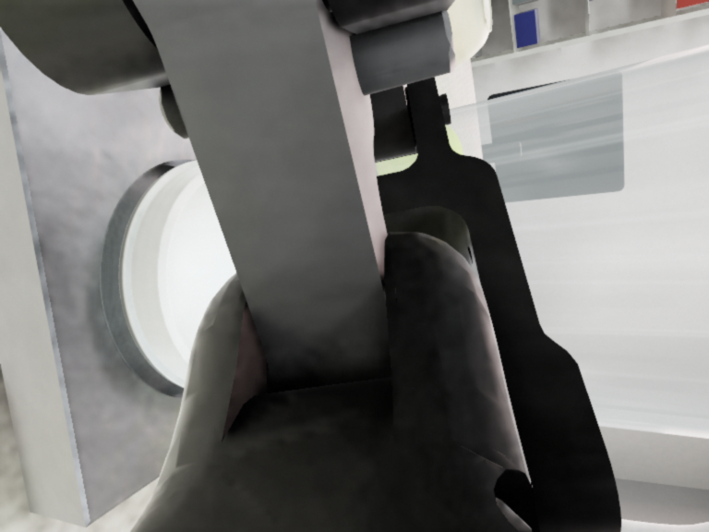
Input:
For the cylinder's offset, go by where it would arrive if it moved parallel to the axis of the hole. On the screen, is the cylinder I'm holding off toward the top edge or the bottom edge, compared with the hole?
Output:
top
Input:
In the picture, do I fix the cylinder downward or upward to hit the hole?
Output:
Fix it downward in the picture.
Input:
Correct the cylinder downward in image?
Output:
Yes
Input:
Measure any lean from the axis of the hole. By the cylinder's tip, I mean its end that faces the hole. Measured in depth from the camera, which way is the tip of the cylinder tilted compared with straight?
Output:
Away from the camera
